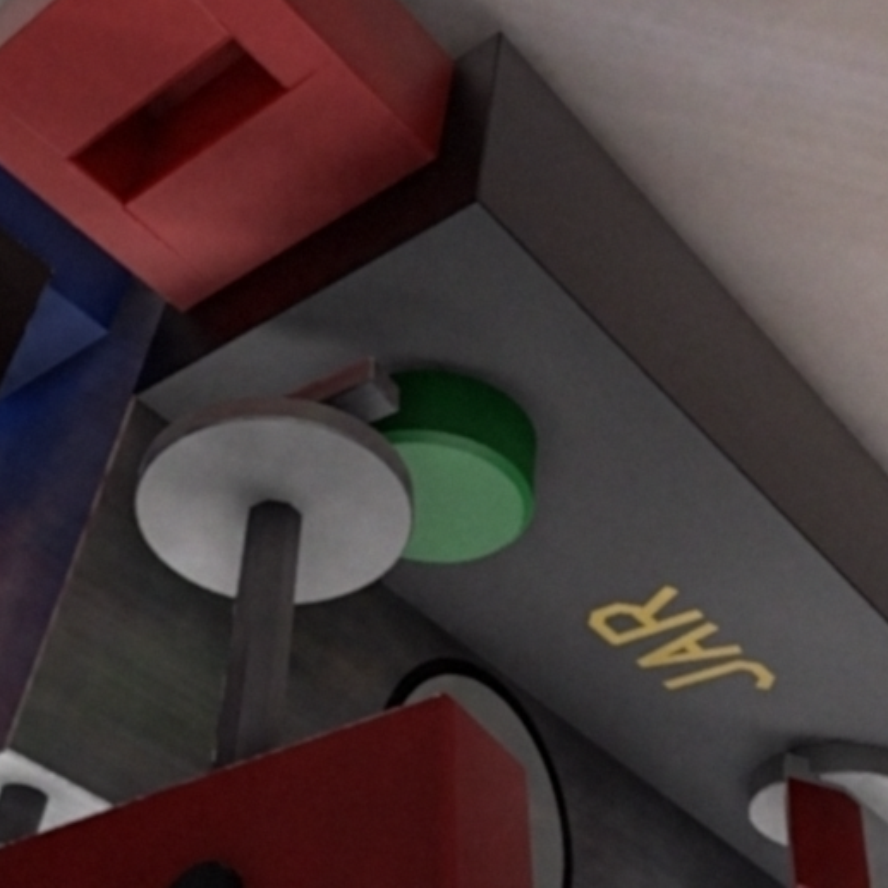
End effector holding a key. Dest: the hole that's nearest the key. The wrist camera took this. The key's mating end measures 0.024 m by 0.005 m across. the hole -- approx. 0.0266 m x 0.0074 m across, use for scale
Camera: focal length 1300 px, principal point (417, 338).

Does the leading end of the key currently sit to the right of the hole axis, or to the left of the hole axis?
right
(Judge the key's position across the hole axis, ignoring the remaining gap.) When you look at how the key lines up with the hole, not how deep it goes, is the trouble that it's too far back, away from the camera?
Yes
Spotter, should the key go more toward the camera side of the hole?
Yes
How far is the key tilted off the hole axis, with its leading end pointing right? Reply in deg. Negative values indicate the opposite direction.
-4
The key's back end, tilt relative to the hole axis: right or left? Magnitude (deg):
right, 4°
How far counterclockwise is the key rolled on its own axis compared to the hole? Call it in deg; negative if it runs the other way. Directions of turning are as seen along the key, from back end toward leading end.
-9
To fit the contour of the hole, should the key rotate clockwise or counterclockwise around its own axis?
counterclockwise
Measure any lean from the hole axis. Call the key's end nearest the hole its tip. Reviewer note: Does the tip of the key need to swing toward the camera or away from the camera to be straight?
The tip needs to swing 7° toward the camera.
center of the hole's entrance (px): (173, 126)
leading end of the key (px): (287, 406)
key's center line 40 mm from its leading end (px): (245, 759)
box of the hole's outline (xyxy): [69, 38, 284, 203]
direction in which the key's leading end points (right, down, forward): [0.01, -0.65, 0.76]
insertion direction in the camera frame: [0.12, -0.71, 0.69]
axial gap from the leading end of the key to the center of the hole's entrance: 26 mm
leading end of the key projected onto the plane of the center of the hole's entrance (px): (330, 236)
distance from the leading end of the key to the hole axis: 22 mm
